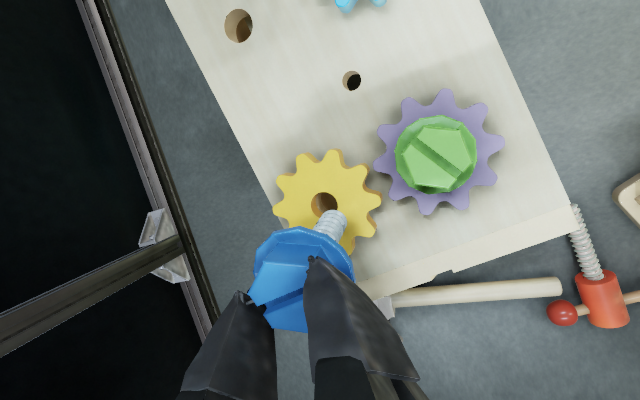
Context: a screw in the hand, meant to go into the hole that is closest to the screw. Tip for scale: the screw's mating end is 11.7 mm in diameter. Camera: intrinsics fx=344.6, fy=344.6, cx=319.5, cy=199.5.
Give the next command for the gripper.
Tilt the screw's tail end 8° toward the top of the picture, pivoting on its leading end. Shift the screw 9.2 mm left and 2.7 mm toward the top of the picture. Then slide it straight in.
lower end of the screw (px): [335, 220]
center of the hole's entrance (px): [324, 205]
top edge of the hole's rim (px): [324, 192]
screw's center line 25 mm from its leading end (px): [320, 247]
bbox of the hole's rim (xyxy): [310, 192, 337, 219]
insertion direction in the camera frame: [0.26, -0.21, 0.94]
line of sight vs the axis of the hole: 20°
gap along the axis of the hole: 14.8 mm
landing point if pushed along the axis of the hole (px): [342, 212]
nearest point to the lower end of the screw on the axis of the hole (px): [315, 213]
